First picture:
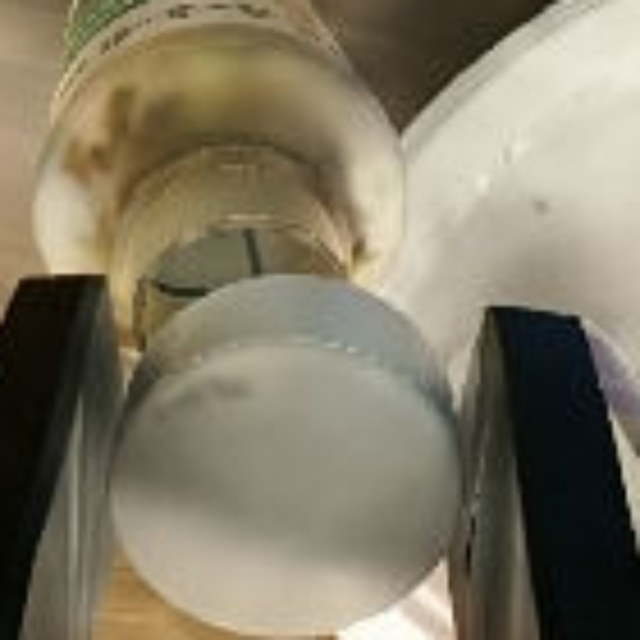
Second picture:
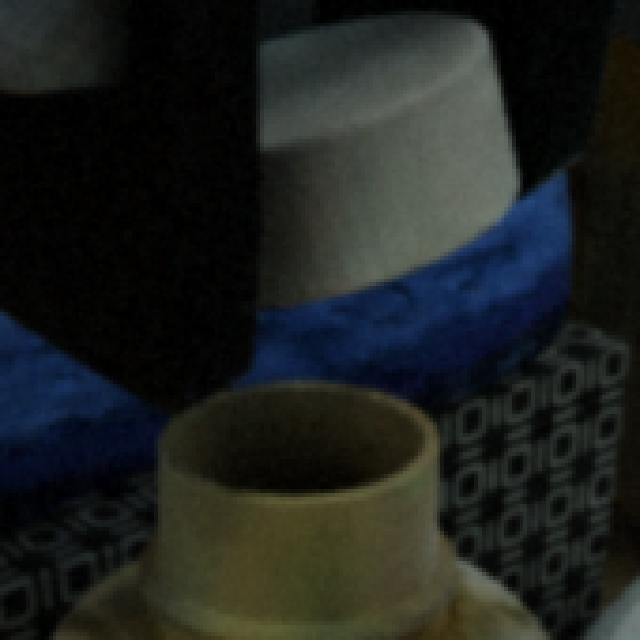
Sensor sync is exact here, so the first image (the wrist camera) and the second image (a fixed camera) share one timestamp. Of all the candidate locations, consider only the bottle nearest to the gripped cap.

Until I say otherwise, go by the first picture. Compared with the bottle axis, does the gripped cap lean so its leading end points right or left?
right
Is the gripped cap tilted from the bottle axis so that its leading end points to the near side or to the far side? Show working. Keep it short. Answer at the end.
If it were straight, the gripped cap would be seen about 40° from end-on
It's seen about 30° from end-on
Its back end leans 40 - 30 = 10° to the near side, so its leading end points to the far side
So: far side
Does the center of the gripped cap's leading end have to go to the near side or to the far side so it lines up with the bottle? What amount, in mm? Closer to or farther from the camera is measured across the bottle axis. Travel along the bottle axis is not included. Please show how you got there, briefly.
The first picture: leading end at (289, 428), bottle at (243, 318)
The second picture: leading end at (324, 230), bottle at (296, 436)
Let g be the gap along the axis, d the offset away from the first picture's camera, and s the offset to the right in the first picture
s ≈ 1.9 mm
In the first picture it looks 9.6 mm out along the axis: 0.54 g + 0.84 d - 0.02 s = 9.6
In the second picture it looks 14.8 mm out along the axis: 0.9 g - 0.22 d + 0.37 s = 14.8
Solving: g = 16.0 mm, d = 1.2 mm
So: 1.2 mm to the near side
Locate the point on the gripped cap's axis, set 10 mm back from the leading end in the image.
(286, 496)
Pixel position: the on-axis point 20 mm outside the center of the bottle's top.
(270, 455)
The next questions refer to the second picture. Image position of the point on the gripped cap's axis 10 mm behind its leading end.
(294, 96)
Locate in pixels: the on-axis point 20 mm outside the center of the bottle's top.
(297, 180)
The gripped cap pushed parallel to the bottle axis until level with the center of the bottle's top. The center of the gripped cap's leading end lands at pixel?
(321, 430)
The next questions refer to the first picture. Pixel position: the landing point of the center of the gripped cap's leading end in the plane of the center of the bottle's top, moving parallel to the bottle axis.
(265, 323)
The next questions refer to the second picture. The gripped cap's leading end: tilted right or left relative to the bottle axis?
right
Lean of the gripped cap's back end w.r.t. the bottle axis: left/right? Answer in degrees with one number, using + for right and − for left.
-13
